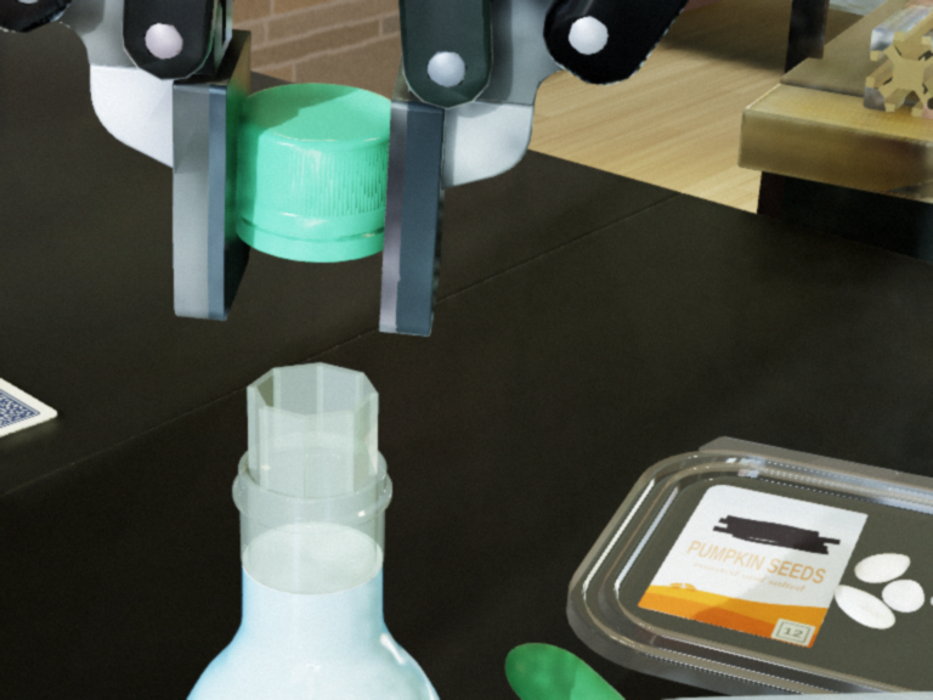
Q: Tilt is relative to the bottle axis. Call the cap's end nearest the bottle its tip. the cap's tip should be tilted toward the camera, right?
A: yes
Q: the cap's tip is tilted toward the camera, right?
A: no
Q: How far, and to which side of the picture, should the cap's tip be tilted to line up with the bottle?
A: 2° to the right
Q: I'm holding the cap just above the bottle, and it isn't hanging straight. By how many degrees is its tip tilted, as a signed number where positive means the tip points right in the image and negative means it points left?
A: -2°
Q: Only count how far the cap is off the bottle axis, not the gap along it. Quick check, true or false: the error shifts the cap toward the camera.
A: True
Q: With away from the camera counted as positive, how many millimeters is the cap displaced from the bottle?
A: -4 mm
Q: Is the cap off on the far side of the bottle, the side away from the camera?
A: No
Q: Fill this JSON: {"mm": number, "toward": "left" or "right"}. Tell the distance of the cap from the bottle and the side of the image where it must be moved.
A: {"mm": 1, "toward": "left"}
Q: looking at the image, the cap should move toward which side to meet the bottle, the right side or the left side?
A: the left side
